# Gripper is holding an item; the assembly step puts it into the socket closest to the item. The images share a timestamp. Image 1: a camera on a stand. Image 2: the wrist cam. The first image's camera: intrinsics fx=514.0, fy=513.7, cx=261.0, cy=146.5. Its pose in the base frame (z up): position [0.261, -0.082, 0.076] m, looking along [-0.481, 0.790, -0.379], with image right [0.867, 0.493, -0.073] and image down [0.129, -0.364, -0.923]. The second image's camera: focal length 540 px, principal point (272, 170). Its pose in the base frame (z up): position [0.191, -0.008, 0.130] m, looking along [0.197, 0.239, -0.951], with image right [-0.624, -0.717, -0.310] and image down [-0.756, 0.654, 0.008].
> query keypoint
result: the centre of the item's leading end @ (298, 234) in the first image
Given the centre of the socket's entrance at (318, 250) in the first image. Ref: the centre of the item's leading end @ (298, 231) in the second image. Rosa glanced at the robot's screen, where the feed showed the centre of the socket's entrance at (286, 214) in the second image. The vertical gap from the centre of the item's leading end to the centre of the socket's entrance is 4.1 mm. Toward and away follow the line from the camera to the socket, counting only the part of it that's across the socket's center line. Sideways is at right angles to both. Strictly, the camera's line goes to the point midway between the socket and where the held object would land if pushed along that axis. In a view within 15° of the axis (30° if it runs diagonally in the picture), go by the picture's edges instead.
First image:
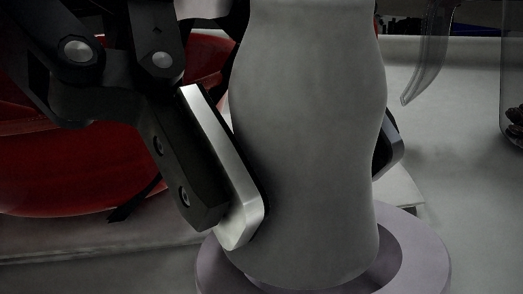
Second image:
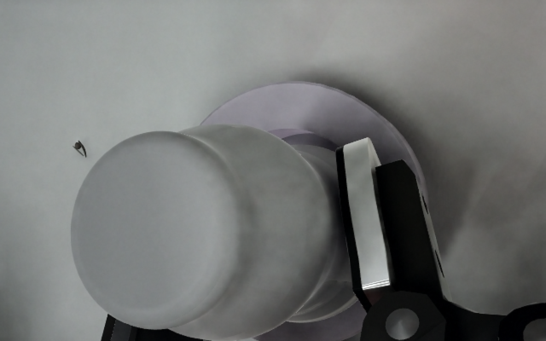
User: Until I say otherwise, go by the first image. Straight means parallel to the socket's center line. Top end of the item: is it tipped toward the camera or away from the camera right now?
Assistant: toward
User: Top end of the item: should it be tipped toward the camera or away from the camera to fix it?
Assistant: away
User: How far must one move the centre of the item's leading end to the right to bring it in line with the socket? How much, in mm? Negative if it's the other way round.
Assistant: 5.5
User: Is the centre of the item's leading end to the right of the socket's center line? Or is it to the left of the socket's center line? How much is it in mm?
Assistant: 5.5 mm left
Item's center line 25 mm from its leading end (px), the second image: (262, 230)
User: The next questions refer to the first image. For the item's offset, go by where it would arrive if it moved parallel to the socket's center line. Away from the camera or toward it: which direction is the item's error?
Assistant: Away from the camera.
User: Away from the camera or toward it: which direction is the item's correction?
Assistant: Toward the camera.
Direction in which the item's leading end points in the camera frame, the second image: [0.35, 0.11, 0.93]
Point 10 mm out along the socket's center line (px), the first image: (317, 219)
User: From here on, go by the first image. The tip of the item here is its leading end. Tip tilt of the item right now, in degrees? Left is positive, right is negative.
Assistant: +5°
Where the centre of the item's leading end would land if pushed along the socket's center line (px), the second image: (302, 230)
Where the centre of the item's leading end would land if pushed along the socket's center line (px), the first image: (299, 246)
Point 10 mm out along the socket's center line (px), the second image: (274, 218)
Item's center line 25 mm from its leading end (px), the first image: (303, 158)
